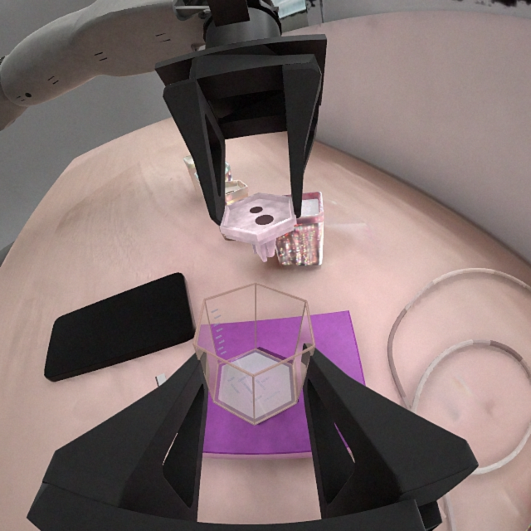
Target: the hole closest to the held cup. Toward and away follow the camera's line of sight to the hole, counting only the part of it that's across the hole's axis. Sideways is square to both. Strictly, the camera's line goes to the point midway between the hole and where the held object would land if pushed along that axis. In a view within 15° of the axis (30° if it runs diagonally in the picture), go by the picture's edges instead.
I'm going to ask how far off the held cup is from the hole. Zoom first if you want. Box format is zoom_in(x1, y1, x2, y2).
zoom_in(140, 280, 330, 470)
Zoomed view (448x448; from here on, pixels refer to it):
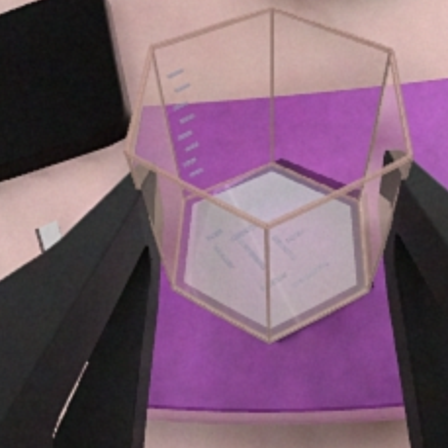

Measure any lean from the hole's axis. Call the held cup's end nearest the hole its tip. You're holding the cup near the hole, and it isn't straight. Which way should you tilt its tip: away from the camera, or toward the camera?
away

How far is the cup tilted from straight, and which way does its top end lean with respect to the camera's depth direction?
4 degrees, top end away from the camera

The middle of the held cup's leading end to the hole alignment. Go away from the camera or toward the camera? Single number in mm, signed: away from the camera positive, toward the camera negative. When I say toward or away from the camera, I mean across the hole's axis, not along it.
4.9

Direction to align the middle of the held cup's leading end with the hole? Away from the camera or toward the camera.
away

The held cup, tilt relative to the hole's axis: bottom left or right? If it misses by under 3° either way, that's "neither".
left

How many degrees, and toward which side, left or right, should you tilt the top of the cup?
13 degrees, left

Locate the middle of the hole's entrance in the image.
(280, 245)

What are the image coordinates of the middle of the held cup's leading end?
(271, 246)

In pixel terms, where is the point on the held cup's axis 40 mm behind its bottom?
(270, 113)

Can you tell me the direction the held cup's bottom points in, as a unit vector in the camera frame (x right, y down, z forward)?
[-0.02, 0.83, 0.55]

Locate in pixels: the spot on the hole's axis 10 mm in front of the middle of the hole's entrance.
(272, 227)

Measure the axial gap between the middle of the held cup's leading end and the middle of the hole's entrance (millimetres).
11.9 mm

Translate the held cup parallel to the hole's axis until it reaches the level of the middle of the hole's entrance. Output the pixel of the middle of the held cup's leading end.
(281, 266)
